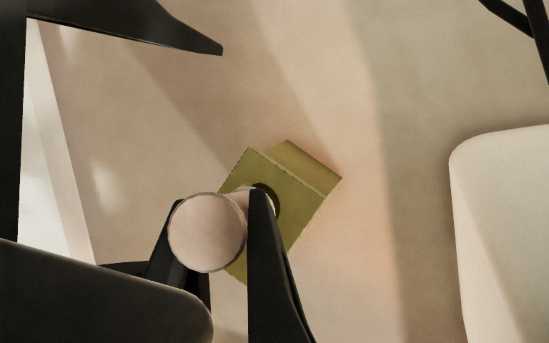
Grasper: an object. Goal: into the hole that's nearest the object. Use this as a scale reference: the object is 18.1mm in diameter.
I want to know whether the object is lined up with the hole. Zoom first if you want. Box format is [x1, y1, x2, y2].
[190, 150, 350, 310]
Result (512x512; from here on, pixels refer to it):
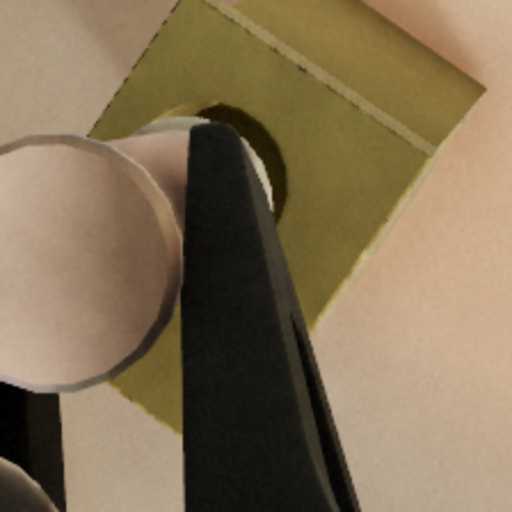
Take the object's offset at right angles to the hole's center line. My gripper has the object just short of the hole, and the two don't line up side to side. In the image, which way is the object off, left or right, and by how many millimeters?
Right, 3 mm
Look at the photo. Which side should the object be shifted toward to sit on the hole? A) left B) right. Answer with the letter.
A
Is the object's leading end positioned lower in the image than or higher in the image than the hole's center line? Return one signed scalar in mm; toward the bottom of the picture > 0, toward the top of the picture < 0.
0
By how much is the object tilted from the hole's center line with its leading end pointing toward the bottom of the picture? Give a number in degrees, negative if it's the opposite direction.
-1
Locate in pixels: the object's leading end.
(186, 204)
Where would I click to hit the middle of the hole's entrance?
(205, 184)
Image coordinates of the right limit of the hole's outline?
(288, 184)
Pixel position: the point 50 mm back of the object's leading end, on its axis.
(59, 260)
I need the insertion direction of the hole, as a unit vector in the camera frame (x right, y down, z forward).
[0.12, 0.02, 0.99]
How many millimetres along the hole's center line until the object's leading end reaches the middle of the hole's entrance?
Can't tell exactly when looking along the axis: roughly 13 to 34 mm. A side view would settle it.
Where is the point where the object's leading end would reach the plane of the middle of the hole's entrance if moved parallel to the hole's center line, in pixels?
(230, 188)
